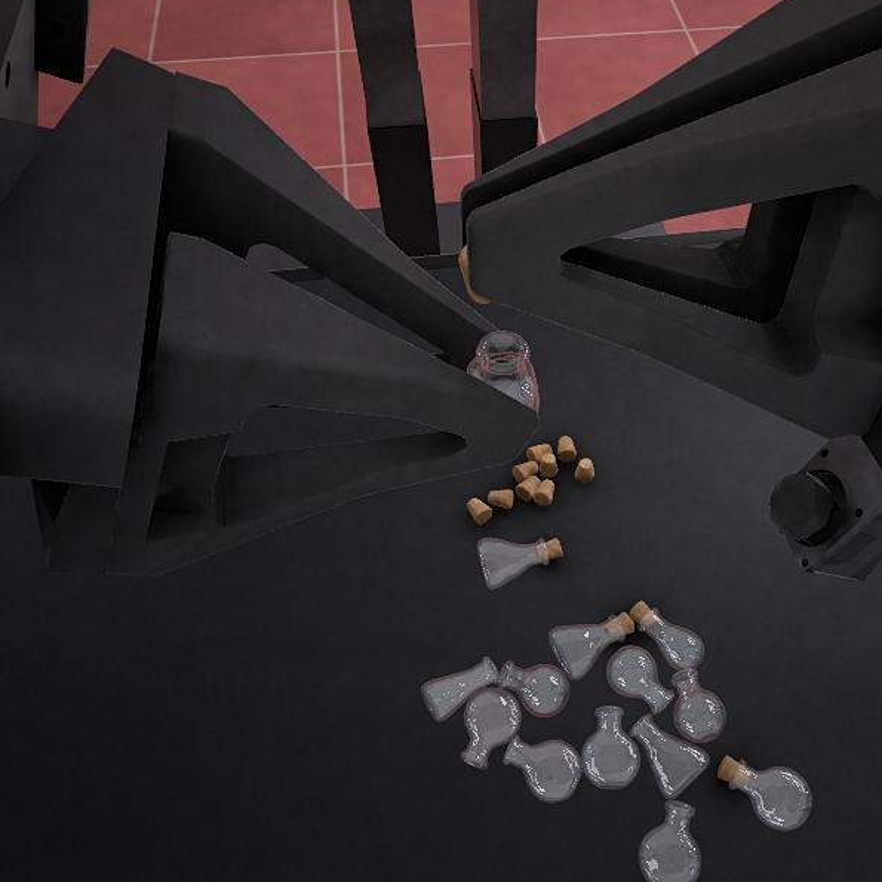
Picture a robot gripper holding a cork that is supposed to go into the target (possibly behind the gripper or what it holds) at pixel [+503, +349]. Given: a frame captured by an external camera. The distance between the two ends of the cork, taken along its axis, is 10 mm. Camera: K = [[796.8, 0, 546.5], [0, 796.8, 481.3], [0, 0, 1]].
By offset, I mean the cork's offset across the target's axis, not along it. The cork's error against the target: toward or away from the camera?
Away
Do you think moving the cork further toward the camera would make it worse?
No
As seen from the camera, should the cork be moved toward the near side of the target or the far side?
near
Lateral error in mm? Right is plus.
-3.3 mm
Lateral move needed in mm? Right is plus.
3.3 mm
